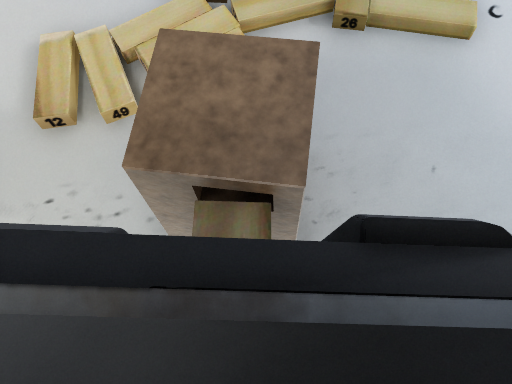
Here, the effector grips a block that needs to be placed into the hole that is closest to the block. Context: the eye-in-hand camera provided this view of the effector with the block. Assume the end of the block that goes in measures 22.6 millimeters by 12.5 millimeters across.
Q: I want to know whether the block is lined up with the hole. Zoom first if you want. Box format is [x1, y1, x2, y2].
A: [150, 140, 290, 280]
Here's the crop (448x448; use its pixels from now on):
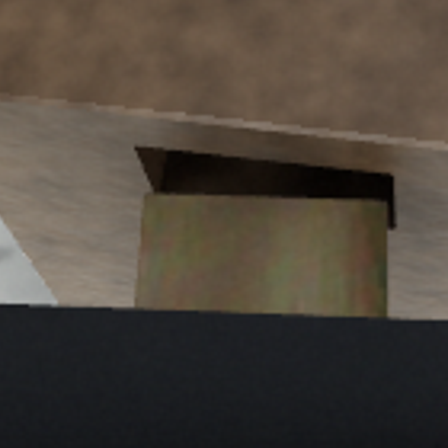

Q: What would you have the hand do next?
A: Swing the block's back end 7° to the left and 5° further from the camera, pivoting on its leading end. Twist it 4° anticlockwise, as seen from its back end. Then slide it straight in.
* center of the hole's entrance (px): (269, 189)
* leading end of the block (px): (266, 223)
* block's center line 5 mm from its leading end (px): (265, 272)
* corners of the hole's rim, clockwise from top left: (133, 145), (396, 174), (395, 230), (156, 202)
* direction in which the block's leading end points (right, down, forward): [0.01, -0.89, 0.45]
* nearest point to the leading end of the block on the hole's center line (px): (264, 223)
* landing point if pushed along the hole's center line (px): (272, 189)
